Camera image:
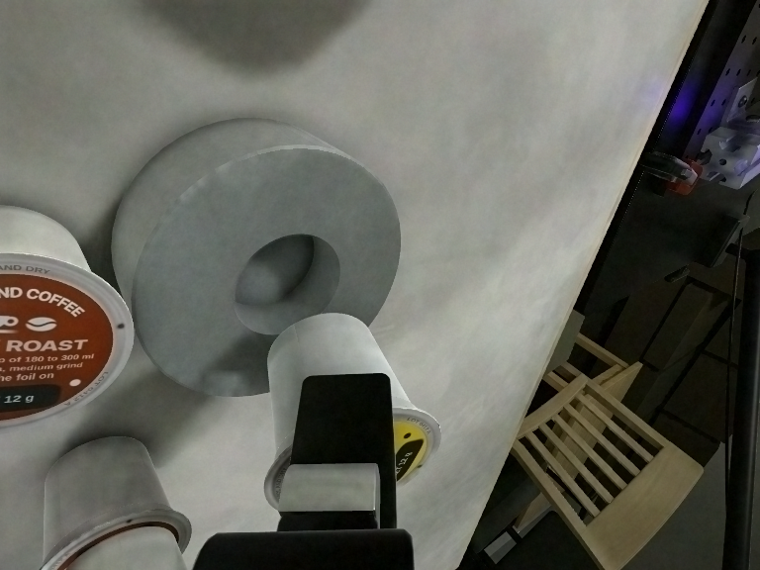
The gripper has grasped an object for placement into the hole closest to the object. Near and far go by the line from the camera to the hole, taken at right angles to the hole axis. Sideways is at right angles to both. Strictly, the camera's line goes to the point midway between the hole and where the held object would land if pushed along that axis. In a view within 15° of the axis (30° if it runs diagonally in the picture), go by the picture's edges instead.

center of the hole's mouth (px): (290, 286)
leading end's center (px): (320, 351)
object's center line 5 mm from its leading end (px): (324, 361)
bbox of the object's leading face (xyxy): [267, 311, 371, 386]
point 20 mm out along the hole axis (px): (317, 317)
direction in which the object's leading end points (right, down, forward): [-0.33, -0.61, 0.72]
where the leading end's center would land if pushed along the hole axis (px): (297, 323)
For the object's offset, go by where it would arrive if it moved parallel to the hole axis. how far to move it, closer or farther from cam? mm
closer, 16.4 mm
